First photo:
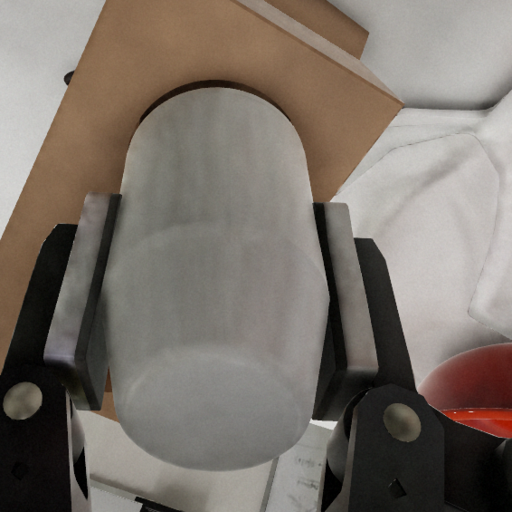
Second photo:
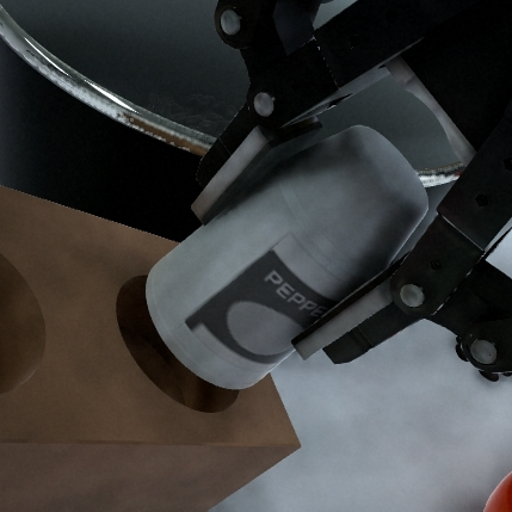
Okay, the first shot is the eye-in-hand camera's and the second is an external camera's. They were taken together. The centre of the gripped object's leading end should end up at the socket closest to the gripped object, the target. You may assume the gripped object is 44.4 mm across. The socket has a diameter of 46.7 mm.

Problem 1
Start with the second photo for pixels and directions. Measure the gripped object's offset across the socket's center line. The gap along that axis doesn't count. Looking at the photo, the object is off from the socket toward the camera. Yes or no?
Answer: No
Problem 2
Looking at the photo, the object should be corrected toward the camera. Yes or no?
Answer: Yes
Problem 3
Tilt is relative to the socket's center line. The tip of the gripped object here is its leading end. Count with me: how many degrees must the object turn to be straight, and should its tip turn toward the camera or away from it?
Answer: 5 degrees, toward the camera.
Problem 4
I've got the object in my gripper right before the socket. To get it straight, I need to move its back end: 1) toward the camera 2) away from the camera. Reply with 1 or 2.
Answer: 2
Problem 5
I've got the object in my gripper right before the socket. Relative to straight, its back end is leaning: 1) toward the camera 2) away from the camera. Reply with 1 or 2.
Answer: 1
